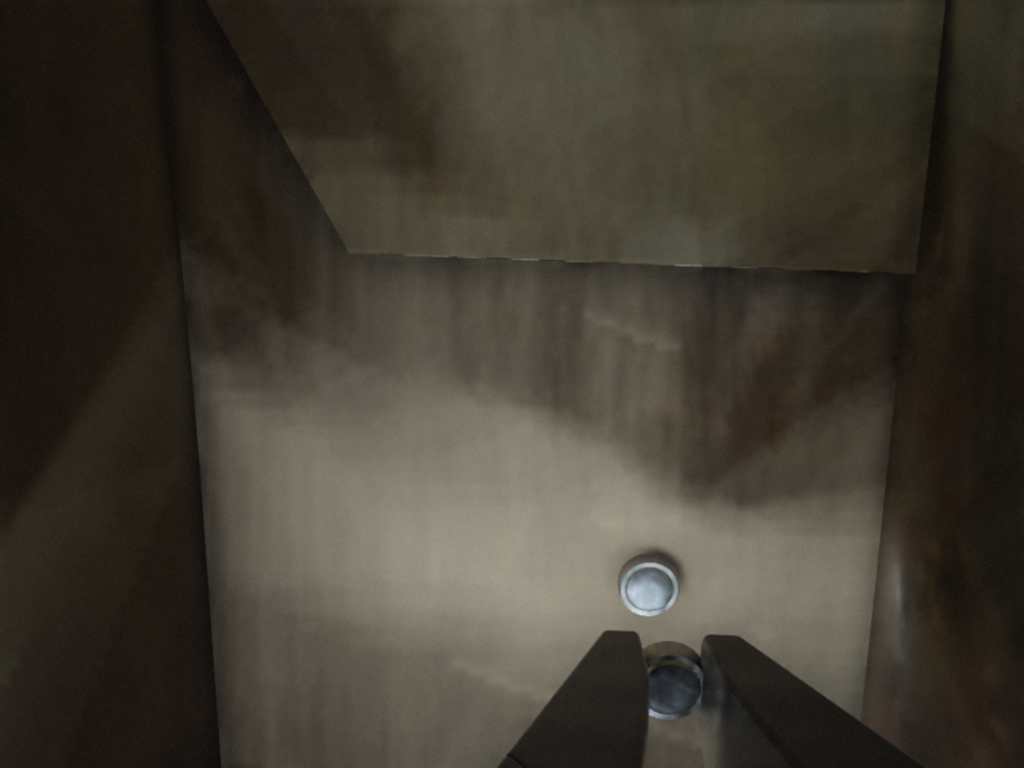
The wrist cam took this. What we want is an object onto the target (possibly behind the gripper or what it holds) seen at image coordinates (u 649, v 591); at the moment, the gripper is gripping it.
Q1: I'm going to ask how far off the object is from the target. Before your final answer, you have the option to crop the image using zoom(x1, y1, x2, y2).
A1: zoom(490, 460, 770, 740)
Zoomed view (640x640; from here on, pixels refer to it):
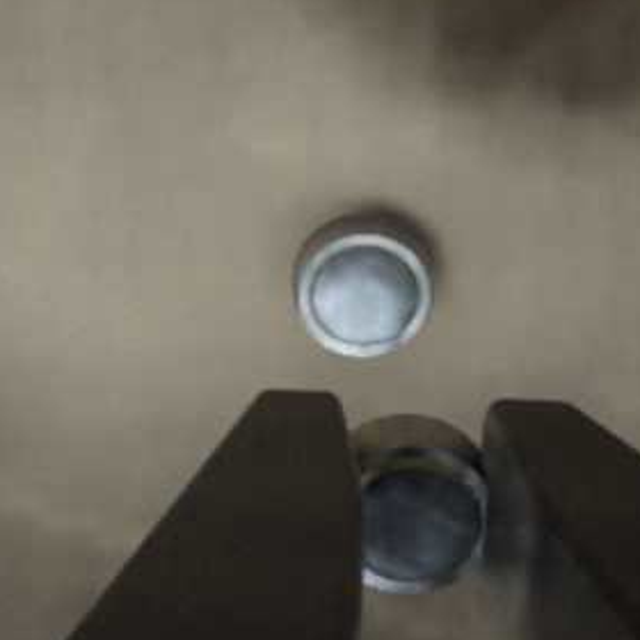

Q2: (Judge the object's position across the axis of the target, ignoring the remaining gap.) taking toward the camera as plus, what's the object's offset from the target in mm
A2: +1.9 mm

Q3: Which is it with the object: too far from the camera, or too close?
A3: Too close to the camera, 1.9 mm.

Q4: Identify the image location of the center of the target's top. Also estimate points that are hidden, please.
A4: (365, 300)

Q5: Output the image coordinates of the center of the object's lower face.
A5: (405, 487)

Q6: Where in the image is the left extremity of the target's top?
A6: (297, 313)

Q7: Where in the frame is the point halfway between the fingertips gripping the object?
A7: (383, 492)

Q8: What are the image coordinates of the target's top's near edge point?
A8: (351, 237)

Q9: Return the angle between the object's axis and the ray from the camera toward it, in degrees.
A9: 32 degrees

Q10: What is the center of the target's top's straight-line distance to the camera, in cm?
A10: 13.4 cm

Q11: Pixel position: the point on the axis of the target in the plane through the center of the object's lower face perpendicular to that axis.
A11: (414, 519)

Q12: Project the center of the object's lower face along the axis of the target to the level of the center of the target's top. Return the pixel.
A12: (357, 273)
